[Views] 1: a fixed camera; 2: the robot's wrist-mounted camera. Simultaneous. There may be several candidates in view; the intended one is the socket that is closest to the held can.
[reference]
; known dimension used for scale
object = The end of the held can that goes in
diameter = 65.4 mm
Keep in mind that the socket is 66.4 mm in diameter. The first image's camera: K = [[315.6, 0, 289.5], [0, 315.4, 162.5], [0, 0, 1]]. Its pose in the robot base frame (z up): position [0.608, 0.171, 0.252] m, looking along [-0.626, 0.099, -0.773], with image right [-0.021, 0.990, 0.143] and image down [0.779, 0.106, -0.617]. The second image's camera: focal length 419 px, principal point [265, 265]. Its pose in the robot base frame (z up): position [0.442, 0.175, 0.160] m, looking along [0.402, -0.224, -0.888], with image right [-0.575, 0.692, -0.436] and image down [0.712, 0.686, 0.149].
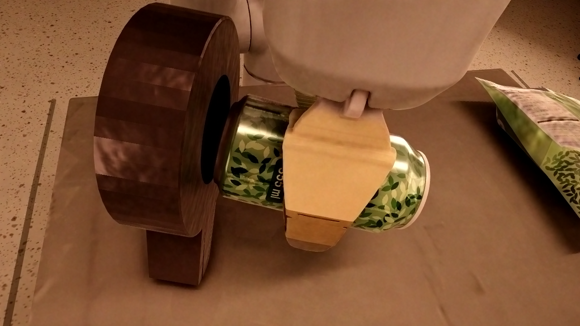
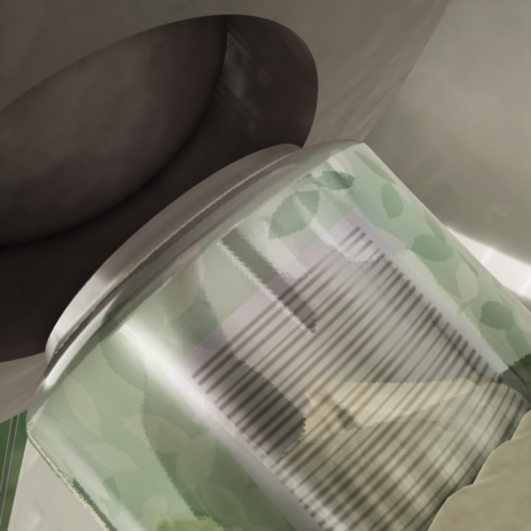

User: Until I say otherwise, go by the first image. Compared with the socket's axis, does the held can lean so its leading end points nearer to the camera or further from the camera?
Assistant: nearer

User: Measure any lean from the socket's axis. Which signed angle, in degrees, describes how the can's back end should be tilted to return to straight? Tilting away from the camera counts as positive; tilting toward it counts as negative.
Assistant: -4°

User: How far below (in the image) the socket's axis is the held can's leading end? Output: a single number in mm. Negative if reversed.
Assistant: 6.3

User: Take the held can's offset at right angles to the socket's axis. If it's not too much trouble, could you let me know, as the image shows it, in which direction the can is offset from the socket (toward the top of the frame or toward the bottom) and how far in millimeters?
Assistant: Toward the bottom of the frame, 6.3 mm

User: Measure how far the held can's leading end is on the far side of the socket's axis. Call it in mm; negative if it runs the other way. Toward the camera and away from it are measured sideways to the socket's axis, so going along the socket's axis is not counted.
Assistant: 2.4

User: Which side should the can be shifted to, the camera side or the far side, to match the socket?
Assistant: The camera side, 2.4 mm.

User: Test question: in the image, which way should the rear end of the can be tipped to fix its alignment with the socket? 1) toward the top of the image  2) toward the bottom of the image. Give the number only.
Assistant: 1
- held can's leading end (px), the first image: [224, 142]
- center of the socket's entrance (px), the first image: [217, 130]
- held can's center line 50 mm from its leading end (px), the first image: [302, 162]
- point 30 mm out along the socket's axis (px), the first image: [266, 139]
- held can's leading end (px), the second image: [186, 256]
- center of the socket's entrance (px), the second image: [154, 224]
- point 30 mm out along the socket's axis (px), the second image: [279, 380]
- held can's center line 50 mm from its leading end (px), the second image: [393, 491]
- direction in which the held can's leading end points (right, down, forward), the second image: [-0.67, -0.74, 0.09]
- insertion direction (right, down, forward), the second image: [-0.63, -0.75, 0.18]
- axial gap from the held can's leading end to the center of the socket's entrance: 5.0 mm
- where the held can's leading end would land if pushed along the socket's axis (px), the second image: [168, 234]
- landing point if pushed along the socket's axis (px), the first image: [216, 140]

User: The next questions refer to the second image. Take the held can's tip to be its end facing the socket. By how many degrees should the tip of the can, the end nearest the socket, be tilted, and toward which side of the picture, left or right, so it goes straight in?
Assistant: 3° to the right
